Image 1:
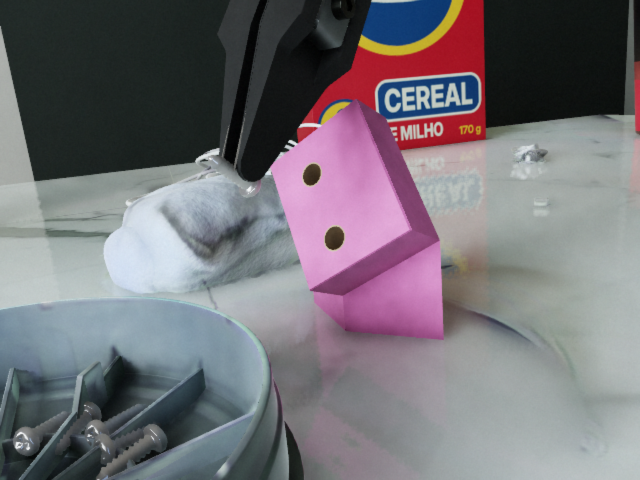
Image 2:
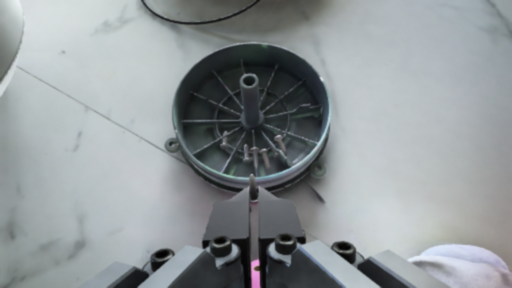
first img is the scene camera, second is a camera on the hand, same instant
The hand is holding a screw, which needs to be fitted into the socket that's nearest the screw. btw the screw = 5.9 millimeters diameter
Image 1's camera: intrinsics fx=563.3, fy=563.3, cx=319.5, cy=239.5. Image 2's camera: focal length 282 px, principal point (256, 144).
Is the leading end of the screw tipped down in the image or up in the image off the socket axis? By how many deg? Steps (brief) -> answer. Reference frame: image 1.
Leading end at (253, 188)
10 mm back along its center line: (225, 168)
If it were straight, that would be at (222, 177)
The difference has a component of 9.6 px up in the image
At about 4.48 px/mm, that's 9.6 / 4.48 = 2.1 mm
Its tail end leans asin(2.1 / 10) = 12° that way, so its leading end points down in the image
=> Down, 12°
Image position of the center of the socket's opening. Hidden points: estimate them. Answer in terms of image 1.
(334, 238)
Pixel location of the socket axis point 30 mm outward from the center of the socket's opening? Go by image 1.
(261, 217)
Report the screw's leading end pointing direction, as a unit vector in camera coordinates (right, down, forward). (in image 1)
[0.55, 0.37, 0.75]
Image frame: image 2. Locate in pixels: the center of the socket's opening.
(260, 268)
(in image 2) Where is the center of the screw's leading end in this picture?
(254, 203)
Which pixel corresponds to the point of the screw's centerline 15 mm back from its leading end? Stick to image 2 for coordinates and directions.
(251, 174)
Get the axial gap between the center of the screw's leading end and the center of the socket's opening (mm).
34.5 mm
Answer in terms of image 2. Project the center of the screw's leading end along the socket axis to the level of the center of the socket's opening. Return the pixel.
(260, 273)
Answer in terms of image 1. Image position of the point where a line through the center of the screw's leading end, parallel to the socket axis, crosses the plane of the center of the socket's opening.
(338, 216)
